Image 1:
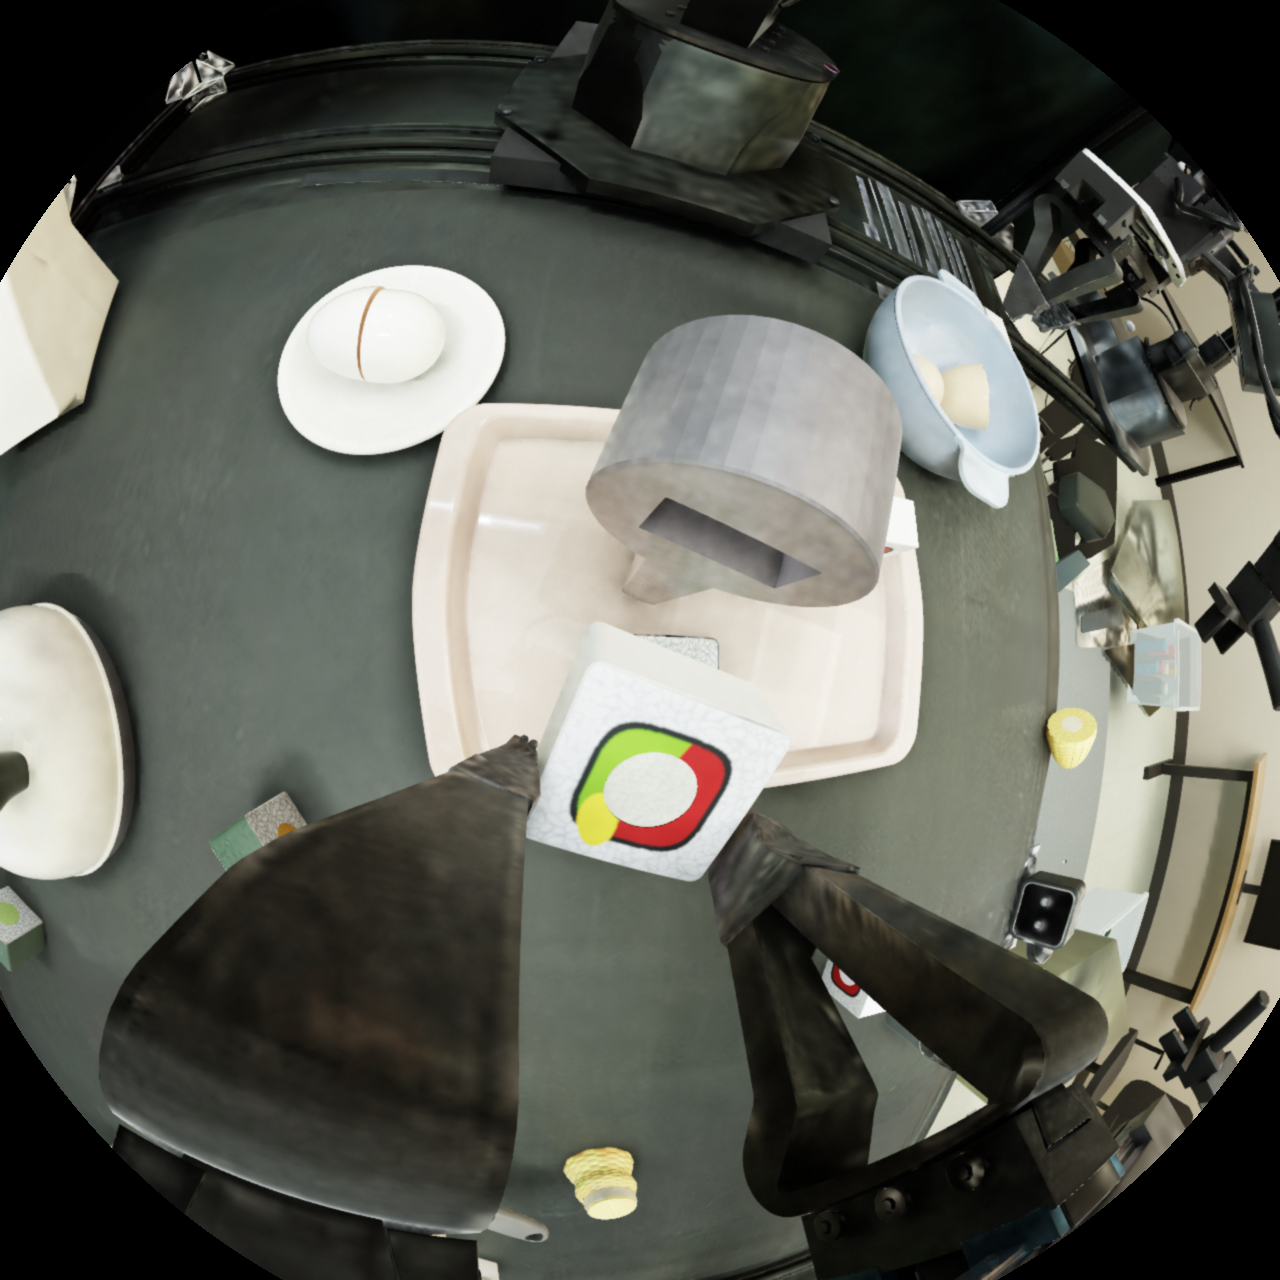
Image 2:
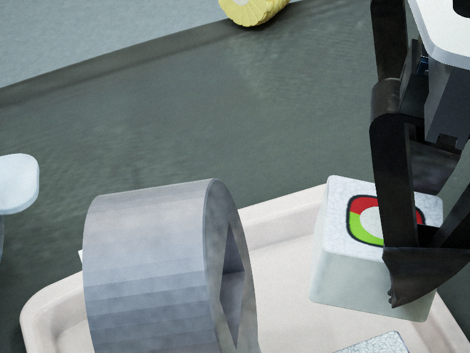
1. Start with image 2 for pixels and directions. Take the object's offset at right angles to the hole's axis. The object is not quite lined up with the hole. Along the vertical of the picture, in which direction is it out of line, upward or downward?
Upward
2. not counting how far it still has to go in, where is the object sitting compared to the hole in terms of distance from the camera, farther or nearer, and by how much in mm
nearer, 16.2 mm
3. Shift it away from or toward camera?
Away
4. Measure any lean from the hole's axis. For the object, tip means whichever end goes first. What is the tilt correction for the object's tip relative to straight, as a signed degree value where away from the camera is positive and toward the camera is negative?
+15.5°
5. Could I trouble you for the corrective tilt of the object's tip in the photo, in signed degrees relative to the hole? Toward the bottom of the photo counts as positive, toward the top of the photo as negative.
+19.0°
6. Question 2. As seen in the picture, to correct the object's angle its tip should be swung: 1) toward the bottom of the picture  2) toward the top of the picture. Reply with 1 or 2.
1
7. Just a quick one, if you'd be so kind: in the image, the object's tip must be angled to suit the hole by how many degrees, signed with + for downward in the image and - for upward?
+19.0°
